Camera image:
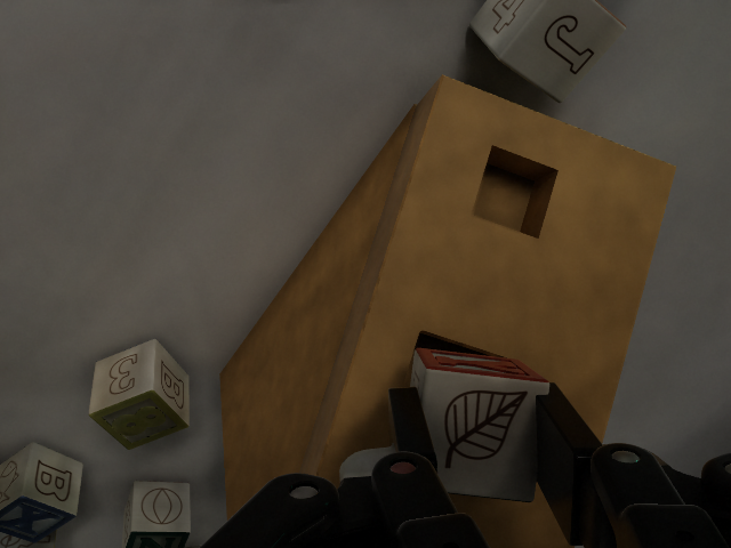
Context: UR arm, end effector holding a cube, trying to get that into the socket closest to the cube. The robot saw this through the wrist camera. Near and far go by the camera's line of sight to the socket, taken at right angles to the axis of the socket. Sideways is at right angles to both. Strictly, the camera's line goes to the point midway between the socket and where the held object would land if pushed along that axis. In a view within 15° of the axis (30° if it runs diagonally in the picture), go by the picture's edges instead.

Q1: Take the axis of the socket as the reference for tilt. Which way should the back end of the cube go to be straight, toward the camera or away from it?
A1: Away from the camera, by 6°.

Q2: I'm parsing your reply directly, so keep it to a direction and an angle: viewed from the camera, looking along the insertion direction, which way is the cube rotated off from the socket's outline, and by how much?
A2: counterclockwise 12°

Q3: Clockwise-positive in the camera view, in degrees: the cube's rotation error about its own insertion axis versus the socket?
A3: -12°

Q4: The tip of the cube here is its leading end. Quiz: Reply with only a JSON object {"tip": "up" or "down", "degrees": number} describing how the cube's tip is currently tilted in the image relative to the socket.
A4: {"tip": "up", "degrees": 9}

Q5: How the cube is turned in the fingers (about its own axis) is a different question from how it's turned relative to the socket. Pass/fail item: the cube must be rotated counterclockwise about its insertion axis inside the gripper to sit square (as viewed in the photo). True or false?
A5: True

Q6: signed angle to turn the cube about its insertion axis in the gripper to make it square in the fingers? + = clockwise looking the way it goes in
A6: -9°

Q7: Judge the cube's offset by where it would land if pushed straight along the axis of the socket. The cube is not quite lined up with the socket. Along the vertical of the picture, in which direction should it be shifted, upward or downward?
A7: Upward

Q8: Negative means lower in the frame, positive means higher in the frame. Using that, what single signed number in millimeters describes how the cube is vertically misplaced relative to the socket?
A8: -1 mm

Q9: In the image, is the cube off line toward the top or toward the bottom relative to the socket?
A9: Toward the bottom

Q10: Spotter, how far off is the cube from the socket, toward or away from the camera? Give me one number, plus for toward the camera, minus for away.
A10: +3 mm

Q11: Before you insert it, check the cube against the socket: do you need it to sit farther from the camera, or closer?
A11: Farther
